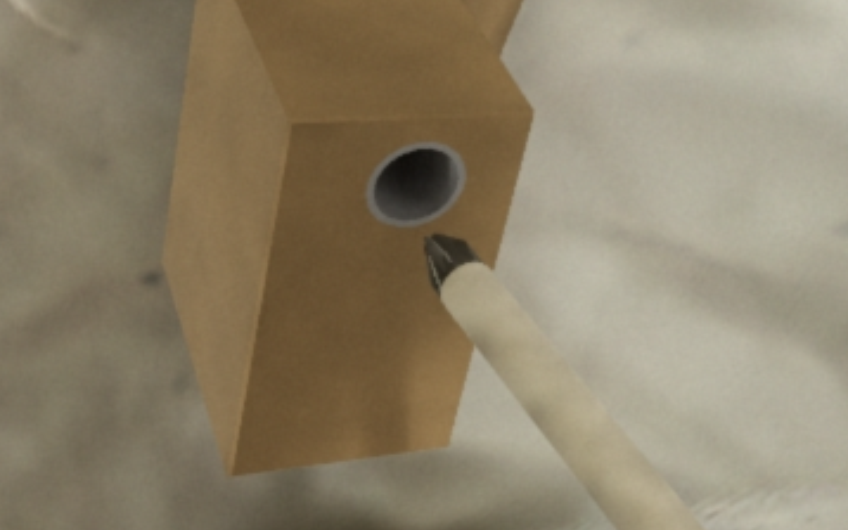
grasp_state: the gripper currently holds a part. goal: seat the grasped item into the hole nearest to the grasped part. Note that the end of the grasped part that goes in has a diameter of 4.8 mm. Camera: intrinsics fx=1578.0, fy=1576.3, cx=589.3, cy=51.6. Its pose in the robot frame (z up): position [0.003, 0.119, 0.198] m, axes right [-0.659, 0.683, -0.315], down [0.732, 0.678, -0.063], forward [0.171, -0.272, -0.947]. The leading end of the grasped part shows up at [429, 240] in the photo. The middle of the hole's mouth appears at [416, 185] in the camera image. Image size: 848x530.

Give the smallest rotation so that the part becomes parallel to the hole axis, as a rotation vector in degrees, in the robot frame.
[3, 4, -6]

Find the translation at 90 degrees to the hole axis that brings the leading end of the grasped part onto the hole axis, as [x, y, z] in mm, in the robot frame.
[1.4, 3.0, -4.5]

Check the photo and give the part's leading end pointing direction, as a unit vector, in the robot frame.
[0.12, -0.85, -0.50]

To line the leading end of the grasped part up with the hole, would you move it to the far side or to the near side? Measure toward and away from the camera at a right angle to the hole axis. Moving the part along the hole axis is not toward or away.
Far side

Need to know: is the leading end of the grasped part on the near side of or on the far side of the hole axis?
Near side

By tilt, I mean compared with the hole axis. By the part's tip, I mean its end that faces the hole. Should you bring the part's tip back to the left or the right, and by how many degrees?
The right, 8°

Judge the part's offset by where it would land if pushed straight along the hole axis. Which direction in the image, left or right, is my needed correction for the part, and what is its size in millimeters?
Right, 1.2 mm

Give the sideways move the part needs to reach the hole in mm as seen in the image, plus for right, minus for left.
+1.2 mm

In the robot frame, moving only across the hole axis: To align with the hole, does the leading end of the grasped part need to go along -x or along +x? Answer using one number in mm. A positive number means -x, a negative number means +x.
-1.4
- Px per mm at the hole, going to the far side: 7.9
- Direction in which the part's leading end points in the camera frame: [-0.51, -0.46, 0.73]
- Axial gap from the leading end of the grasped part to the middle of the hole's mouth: 13.2 mm
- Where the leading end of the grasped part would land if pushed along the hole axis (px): [384, 151]
